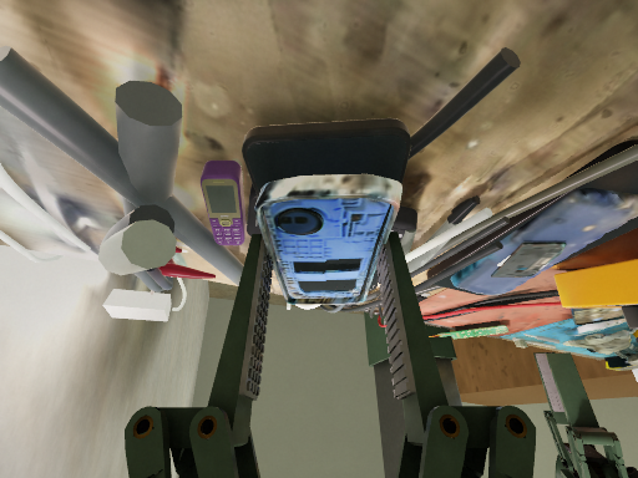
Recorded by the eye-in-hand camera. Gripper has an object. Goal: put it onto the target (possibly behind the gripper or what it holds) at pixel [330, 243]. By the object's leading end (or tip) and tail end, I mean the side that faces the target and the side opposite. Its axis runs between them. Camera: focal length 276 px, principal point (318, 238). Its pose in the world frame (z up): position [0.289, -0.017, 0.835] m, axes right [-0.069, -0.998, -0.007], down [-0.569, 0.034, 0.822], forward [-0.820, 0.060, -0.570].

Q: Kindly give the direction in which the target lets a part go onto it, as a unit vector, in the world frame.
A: [0.00, 0.00, -1.00]
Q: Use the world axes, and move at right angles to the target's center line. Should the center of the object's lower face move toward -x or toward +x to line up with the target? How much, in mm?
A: 18 mm -x
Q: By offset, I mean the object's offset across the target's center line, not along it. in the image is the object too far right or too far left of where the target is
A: too far left
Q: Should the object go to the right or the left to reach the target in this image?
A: The right
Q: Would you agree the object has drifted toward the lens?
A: Yes
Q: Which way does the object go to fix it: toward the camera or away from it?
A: Away from the camera, 18 mm.
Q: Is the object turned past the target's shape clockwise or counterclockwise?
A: clockwise
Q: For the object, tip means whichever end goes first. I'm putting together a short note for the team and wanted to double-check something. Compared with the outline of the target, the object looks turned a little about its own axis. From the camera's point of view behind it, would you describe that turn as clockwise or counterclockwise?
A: Clockwise
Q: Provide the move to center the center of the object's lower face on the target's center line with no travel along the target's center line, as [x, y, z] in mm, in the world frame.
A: [-18.2, -0.9, 0.0]
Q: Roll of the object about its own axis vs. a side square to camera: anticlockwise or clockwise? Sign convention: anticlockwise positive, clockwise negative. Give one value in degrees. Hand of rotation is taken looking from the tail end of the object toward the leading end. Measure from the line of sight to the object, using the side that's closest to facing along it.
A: -0.6
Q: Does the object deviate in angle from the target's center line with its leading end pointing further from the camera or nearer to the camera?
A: Nearer
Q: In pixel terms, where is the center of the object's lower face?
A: (328, 254)
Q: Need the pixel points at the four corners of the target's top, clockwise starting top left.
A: (235, 139), (417, 129), (376, 292), (292, 294)
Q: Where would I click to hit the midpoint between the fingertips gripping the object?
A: (324, 244)
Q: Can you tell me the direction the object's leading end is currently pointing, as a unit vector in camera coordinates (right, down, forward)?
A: [0.00, -0.86, 0.51]
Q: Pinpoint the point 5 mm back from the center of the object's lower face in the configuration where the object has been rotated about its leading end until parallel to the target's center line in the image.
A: (328, 261)
